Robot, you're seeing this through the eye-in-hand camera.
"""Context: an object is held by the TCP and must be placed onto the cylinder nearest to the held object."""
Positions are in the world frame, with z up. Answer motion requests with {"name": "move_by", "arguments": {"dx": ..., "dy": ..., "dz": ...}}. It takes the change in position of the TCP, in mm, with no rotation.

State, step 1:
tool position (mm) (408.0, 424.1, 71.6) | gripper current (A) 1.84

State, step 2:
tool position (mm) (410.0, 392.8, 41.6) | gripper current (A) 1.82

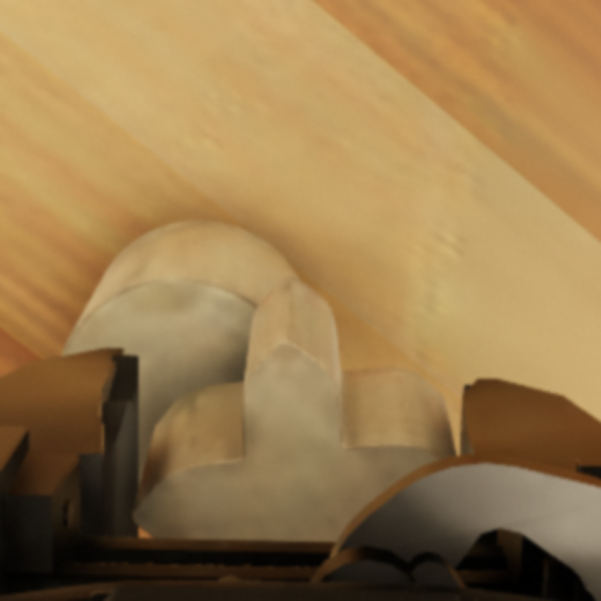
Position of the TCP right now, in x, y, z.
(410.0, 392.8, 41.6)
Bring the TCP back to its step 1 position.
{"name": "move_by", "arguments": {"dx": -2.0, "dy": 31.3, "dz": 30.0}}
